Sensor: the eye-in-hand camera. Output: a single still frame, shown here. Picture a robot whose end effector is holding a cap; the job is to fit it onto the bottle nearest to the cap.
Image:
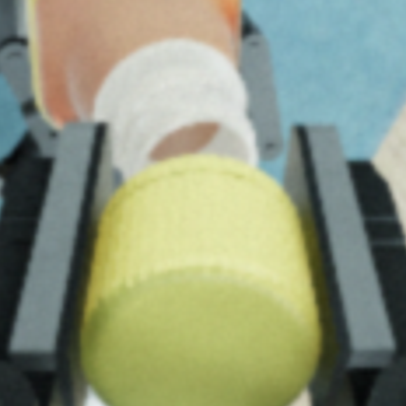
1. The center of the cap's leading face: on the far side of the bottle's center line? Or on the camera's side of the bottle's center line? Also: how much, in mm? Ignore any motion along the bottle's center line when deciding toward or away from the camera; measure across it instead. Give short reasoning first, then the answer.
Leading end at (199, 235), bottle at (196, 170)
Gap along the axis ≈ 23.3 mm
Pushed straight on, it lands at (165, 146)
Its miss has a component of 34.7 px towards the camera
Scale that way ≈ 4.25 px/mm
Offset = 34.7 / 4.25 = 8.2 mm
=> 8.2 mm to the camera's side

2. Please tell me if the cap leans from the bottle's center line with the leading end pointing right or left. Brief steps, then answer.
Leading end at (199, 235)
20 mm back along its center line: (201, 352)
If it were straight, that would be at (242, 347)
The difference has a component of 39.6 px left
At about 8.12 px/mm, that's 39.6 / 8.12 = 4.9 mm
Its tail end leans asin(4.9 / 20) = 14° that way, so its leading end points right
=> Right

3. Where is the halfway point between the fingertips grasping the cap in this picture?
(199, 191)

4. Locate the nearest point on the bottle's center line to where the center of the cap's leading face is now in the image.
(235, 261)
